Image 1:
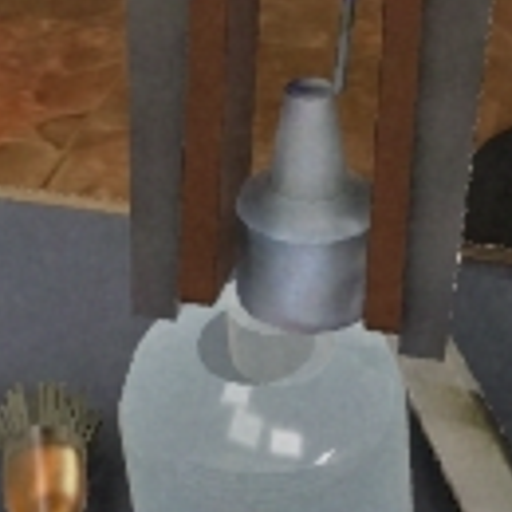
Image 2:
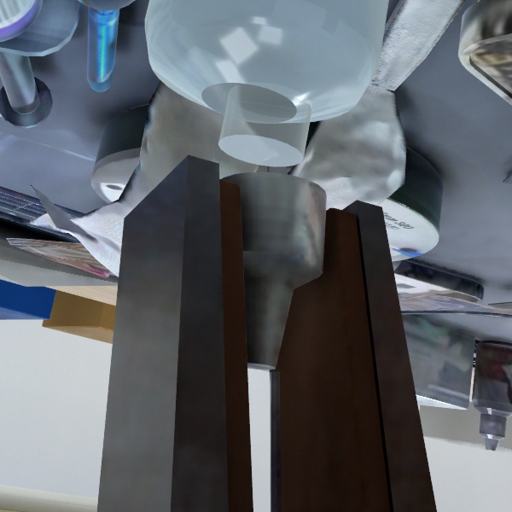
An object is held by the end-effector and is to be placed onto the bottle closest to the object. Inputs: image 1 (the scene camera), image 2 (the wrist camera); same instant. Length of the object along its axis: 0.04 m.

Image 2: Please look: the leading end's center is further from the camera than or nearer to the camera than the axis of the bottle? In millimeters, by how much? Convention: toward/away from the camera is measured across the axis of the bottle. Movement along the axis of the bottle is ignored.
Further, 4 mm

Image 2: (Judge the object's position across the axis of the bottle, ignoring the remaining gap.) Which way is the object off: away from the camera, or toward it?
away

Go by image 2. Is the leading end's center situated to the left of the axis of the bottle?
No

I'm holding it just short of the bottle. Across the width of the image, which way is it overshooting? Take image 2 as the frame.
To the right.

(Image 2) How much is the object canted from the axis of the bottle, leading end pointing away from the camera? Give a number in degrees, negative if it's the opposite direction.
+4

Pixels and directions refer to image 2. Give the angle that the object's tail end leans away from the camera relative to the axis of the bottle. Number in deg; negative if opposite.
-4

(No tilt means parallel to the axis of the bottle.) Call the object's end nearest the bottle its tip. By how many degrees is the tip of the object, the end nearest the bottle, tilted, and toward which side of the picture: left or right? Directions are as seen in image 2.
5° to the left

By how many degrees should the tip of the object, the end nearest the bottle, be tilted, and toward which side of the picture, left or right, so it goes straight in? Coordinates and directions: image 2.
5° to the right
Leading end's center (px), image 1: (308, 287)
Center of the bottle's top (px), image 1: (277, 295)
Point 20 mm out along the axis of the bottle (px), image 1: (262, 114)
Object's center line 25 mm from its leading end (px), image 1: (309, 33)
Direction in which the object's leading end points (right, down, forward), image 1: [0.01, 0.94, 0.35]
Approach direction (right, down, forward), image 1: [0.08, 0.90, 0.43]
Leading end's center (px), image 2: (269, 193)
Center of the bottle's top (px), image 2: (260, 151)
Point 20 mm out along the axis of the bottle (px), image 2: (229, 328)
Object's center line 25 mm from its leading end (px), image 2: (252, 416)
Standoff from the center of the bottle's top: 3 mm
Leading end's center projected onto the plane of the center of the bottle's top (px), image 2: (274, 165)
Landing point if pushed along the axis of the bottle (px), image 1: (310, 317)

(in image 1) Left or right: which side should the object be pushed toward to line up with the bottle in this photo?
left

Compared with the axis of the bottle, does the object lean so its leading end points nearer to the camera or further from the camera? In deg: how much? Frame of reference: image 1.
Nearer, 5 degrees

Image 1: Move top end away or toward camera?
toward
